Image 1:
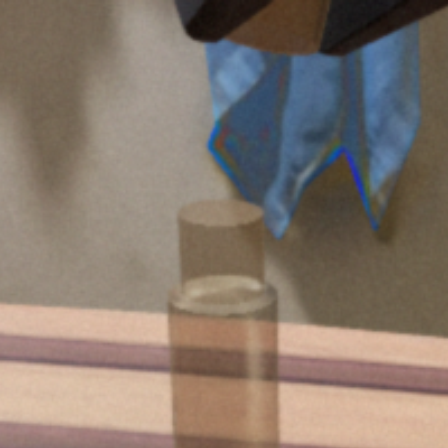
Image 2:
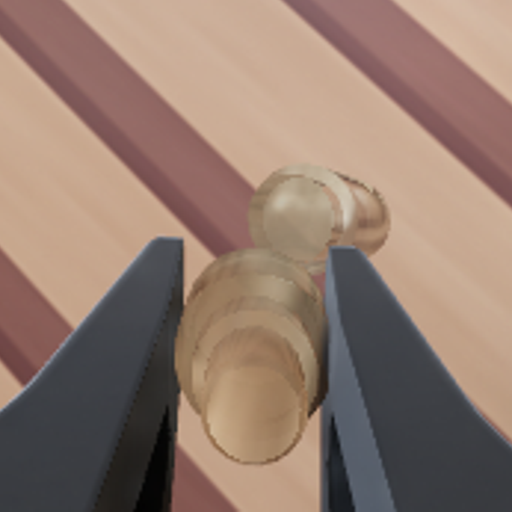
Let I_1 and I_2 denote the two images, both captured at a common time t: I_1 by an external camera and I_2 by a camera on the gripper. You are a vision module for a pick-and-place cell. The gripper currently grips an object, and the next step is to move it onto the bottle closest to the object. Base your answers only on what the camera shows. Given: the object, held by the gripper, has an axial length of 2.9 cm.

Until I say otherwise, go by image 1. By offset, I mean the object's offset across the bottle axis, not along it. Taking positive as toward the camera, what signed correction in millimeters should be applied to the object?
-8.3 mm
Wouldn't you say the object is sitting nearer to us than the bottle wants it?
Yes
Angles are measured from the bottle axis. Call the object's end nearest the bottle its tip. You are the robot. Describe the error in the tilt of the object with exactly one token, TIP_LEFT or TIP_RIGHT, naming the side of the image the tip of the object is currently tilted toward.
TIP_LEFT
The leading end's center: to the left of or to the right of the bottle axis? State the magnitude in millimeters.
5.0 mm right
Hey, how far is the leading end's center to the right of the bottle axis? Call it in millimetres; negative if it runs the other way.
5.0
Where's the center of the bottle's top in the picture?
x=220, y=212
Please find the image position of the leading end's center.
x=258, y=34
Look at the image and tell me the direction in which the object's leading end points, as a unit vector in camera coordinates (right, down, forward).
[-0.26, 0.86, 0.44]
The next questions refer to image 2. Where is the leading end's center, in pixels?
x=255, y=320
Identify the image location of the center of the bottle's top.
x=290, y=218
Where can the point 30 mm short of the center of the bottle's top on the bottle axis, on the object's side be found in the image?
x=239, y=217
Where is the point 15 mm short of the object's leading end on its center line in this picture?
x=254, y=362
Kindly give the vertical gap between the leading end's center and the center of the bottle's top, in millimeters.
23.6
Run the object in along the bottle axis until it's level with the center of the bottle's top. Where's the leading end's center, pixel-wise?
x=293, y=304
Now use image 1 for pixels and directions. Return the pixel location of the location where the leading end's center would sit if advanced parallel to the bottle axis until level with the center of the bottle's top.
x=262, y=234
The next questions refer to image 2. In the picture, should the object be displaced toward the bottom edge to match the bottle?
No
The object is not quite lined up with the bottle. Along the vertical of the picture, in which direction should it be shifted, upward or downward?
Upward
